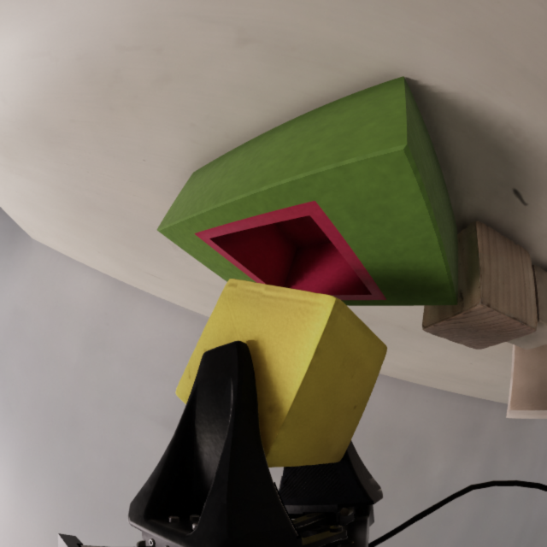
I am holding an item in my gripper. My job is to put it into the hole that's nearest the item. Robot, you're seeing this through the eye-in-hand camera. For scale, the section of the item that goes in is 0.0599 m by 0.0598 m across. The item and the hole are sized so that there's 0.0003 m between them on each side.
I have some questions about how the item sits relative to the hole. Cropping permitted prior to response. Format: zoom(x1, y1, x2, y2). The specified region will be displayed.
zoom(160, 140, 490, 470)
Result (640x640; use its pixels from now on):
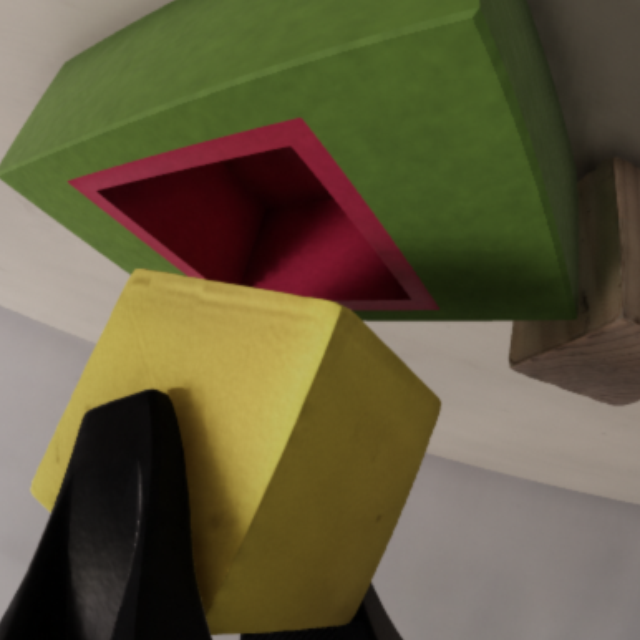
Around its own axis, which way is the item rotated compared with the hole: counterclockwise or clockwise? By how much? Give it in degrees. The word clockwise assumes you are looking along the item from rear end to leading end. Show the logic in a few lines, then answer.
Across its leading end, its midline runs from (209, 318) to (405, 362)
Matched to the hole, that would run from (211, 319) to (404, 361)
So it's rolled about 1° clockwise
Answer: 1 degree clockwise
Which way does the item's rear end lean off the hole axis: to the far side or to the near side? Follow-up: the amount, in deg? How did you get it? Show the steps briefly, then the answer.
If it were straight, the item would be seen about 71° from end-on
It's seen about 78° from end-on
Its rear end leans 78 - 71 = 7° to the far side, so its leading end points to the near side
Answer: 7 degrees to the far side
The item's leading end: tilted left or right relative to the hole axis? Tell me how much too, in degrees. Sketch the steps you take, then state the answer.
Leading end at (294, 338)
50 mm back along its center line: (209, 531)
If it were straight, that would be at (229, 542)
The difference has a component of 21.2 px left
At about 4.45 px/mm, that's 21.2 / 4.45 = 4.8 mm
Its rear end leans asin(4.8 / 50) = 6° that way, so its leading end points right
Answer: 6 degrees right
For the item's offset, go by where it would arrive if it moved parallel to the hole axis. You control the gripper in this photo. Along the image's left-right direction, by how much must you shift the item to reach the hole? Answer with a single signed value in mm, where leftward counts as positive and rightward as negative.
+16.1 mm
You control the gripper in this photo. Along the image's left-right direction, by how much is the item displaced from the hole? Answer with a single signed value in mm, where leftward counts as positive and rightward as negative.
-16.1 mm
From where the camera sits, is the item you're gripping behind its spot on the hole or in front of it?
Behind
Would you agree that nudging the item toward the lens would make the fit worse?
No
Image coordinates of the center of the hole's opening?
(254, 244)
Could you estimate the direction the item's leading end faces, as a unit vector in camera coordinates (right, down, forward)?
[0.40, -0.87, 0.28]
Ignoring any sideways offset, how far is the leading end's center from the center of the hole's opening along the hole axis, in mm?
18.9 mm
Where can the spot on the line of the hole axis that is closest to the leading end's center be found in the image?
(231, 313)
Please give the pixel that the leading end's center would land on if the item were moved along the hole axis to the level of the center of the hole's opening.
(314, 269)
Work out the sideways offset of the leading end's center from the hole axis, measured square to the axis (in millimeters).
16.5
